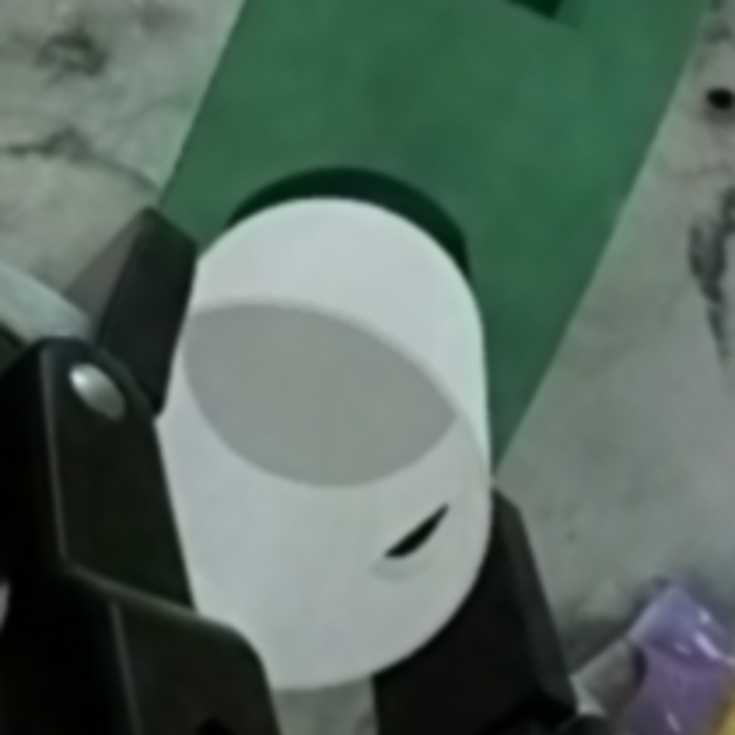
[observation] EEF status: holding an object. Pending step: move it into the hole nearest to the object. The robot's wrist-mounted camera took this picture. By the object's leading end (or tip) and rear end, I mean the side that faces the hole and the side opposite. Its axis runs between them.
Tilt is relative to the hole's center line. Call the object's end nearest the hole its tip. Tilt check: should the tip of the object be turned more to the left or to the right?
left

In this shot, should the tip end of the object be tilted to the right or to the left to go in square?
It should be tilted to the left.

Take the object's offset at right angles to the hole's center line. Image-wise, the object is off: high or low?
Low

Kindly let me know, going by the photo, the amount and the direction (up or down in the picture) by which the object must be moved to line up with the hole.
Up, 1.8 mm

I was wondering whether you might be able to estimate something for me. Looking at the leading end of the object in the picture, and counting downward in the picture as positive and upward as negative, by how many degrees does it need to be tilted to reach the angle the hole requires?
+4°

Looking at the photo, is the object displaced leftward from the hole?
Yes

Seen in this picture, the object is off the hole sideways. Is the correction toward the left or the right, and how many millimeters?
Toward the right, 0.9 mm
